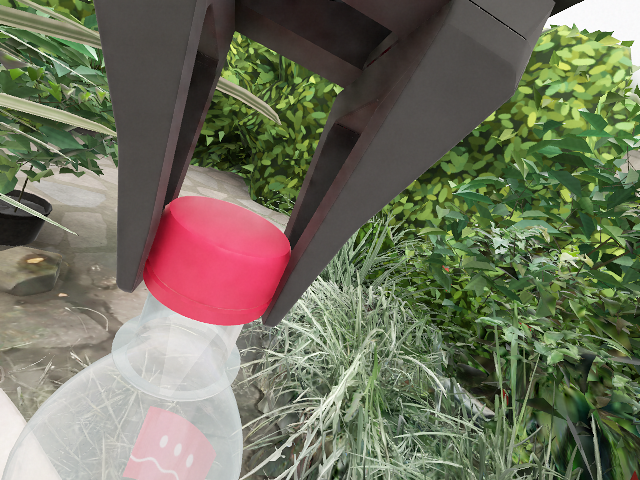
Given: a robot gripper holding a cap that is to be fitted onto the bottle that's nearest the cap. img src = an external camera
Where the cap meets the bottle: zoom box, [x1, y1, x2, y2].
[100, 150, 330, 380]
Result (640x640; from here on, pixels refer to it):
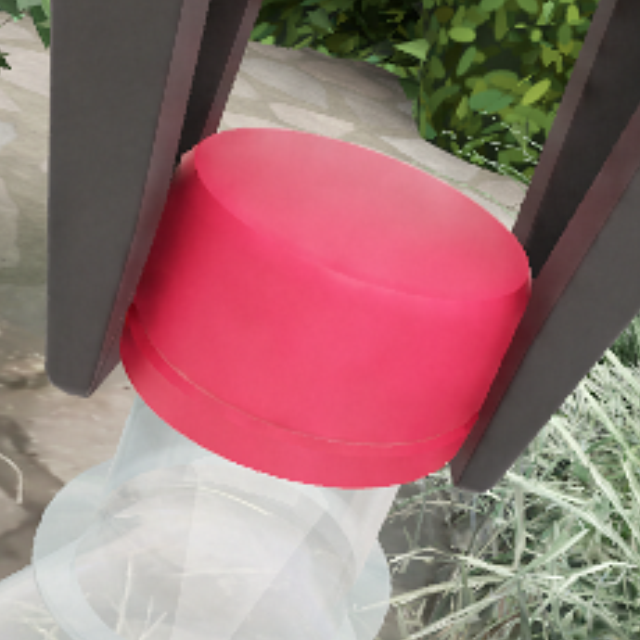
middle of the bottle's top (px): (282, 419)
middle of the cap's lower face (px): (306, 372)
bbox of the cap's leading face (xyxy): [118, 280, 467, 489]
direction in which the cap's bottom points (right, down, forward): [-0.42, 0.85, 0.31]
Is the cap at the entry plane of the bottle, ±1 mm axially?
no
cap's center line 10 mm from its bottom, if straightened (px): (343, 280)
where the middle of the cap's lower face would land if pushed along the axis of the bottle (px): (288, 415)
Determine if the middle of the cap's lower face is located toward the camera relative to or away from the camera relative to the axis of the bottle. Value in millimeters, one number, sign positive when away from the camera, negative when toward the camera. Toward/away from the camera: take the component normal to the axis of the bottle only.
+0.9
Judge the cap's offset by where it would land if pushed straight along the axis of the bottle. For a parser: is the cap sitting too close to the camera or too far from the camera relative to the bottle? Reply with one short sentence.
It is too far from the camera.
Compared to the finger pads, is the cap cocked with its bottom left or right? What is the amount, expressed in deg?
0°
